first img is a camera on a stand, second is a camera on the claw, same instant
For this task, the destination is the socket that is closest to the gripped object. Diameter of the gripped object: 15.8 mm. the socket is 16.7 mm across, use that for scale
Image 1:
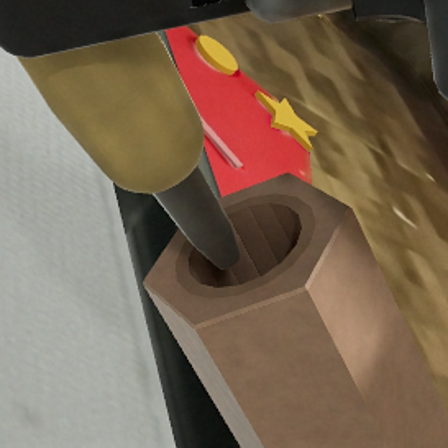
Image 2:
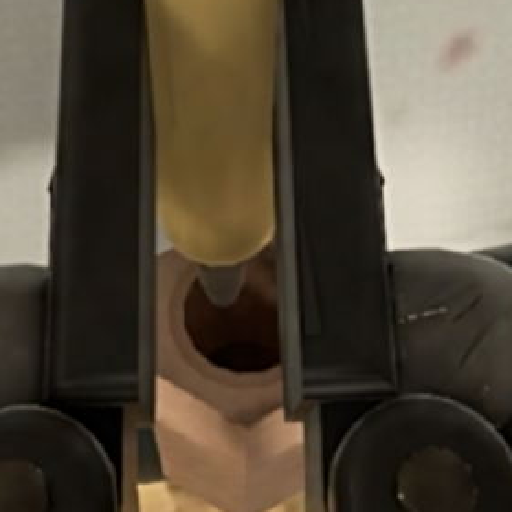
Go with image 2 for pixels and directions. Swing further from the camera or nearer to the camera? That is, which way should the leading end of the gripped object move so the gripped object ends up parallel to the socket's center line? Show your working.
If it were straight, the gripped object would be seen about 24° from end-on
It's seen about 28° from end-on
Its rear end leans 28 - 24 = 4° further from the camera, so its leading end points nearer to the camera
Final answer: Further
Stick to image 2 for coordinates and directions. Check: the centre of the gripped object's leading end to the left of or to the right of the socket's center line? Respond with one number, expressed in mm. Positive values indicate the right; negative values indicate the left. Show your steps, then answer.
Leading end at (222, 295), socket at (246, 312)
Gap along the axis ≈ 0.5 mm
Pushed straight in, it lands at (223, 296)
Its miss has a component of 23.3 px to the left
Scale that way ≈ 7.58 px/mm
Offset = 23.3 / 7.58 = 3.1 mm
Final answer: -3.1
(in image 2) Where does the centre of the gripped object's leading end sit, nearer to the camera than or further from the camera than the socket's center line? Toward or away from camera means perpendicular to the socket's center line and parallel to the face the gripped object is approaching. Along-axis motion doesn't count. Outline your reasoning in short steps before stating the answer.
Image 2: leading end at (222, 295), socket at (246, 312)
Image 1: leading end at (229, 260), socket at (244, 244)
Let g be the gap along the axis, d the offset away from image 2's camera, and s the offset to the right in image 2
s ≈ -3.1 mm
In image 2 it looks 2.1 mm out along the axis: 0.39 g + 0.92 d + 0.03 s = 2.1
In image 1 it looks -1.0 mm out along the axis: 0.83 g + 0.13 d + 0.55 s = -1.0
Solving: g = 0.5 mm, d = 2.2 mm
Final answer: Further
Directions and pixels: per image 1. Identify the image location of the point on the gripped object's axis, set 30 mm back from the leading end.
(116, 90)
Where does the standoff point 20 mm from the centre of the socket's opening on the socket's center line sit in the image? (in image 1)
(183, 130)
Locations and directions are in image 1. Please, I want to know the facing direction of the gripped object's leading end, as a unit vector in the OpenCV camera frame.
[0.47, 0.75, 0.47]
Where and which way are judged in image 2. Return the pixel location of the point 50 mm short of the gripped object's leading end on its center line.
(211, 44)
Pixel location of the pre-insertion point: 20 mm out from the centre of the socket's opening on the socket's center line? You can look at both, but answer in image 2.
(247, 243)
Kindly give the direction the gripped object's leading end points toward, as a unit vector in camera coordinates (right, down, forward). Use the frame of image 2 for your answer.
[0.01, 0.63, 0.78]
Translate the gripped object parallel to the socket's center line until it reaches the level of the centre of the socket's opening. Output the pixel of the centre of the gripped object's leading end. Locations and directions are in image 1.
(230, 263)
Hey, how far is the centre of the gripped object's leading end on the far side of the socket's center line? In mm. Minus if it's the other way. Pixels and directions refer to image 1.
-2.5
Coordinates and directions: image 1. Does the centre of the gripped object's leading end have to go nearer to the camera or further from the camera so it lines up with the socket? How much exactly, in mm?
Further, 2.5 mm
